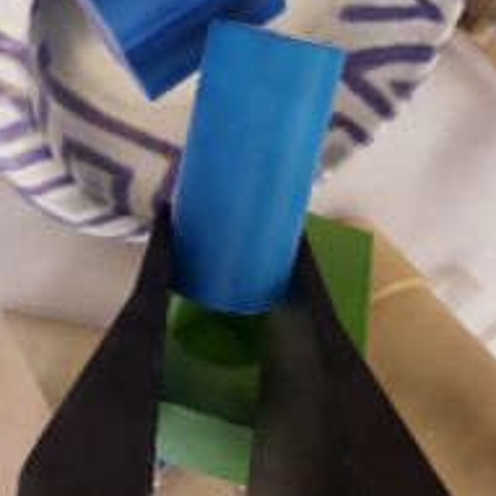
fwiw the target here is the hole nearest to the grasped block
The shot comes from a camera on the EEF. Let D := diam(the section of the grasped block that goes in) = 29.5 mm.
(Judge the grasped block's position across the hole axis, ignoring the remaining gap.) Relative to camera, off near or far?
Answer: Near

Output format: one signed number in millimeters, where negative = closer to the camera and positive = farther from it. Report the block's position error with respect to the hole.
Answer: -15.2

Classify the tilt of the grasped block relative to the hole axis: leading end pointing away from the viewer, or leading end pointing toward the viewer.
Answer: toward

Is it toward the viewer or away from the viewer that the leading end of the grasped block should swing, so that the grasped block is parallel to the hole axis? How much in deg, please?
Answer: away, 20 degrees

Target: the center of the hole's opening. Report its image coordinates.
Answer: (223, 323)

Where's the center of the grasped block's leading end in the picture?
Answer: (221, 284)

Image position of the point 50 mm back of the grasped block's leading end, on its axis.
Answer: (270, 72)

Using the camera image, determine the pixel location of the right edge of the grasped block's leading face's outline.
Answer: (283, 299)

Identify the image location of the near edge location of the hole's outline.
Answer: (210, 364)

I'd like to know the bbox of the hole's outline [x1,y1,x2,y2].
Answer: [167, 282, 278, 368]

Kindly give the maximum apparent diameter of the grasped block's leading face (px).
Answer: 127 px

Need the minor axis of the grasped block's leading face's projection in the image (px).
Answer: 49 px

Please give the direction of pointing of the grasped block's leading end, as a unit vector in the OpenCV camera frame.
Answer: [-0.22, 0.94, 0.26]

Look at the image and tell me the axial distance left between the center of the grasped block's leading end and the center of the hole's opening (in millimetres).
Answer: 28.2 mm

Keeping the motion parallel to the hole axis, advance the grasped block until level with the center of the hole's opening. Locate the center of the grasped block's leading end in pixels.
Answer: (197, 358)
